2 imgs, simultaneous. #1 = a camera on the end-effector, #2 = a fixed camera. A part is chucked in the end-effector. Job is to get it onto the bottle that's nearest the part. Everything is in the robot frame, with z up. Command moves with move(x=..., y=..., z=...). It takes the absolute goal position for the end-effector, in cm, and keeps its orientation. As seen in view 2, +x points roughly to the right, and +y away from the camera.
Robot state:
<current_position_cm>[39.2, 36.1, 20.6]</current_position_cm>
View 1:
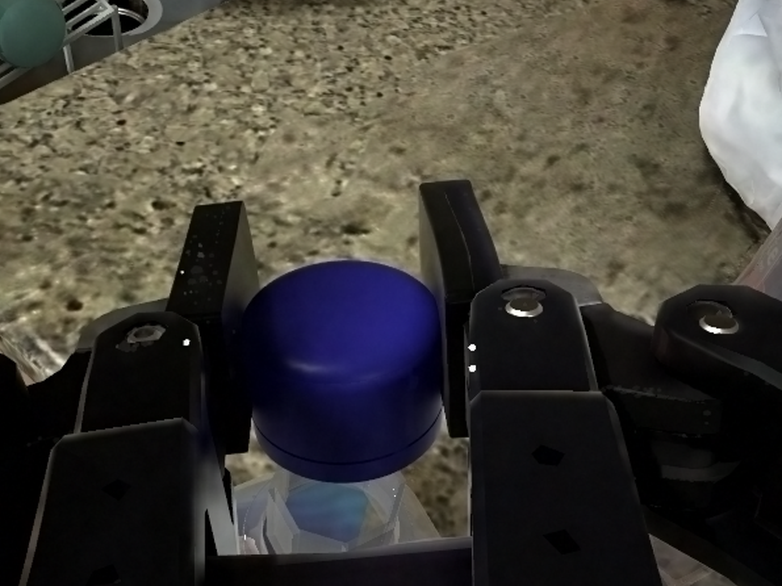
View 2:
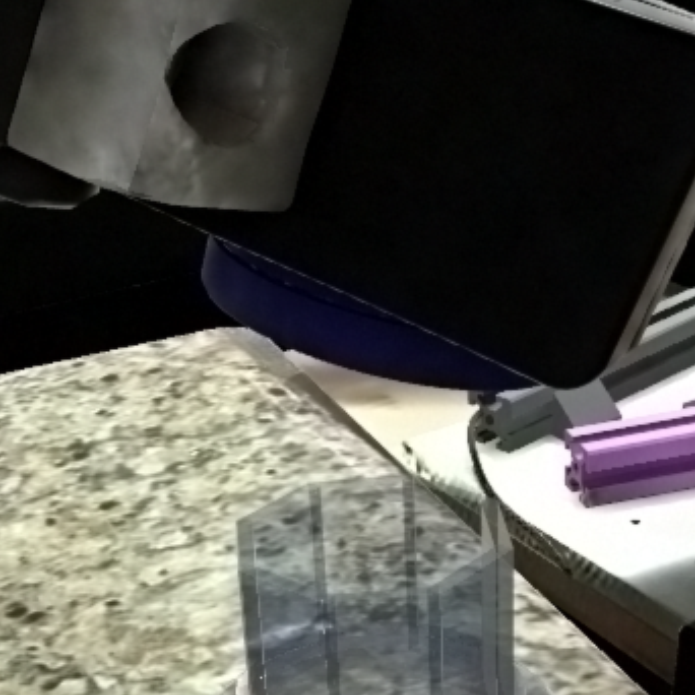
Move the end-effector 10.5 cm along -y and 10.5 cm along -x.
move(x=28.7, y=25.6, z=20.6)
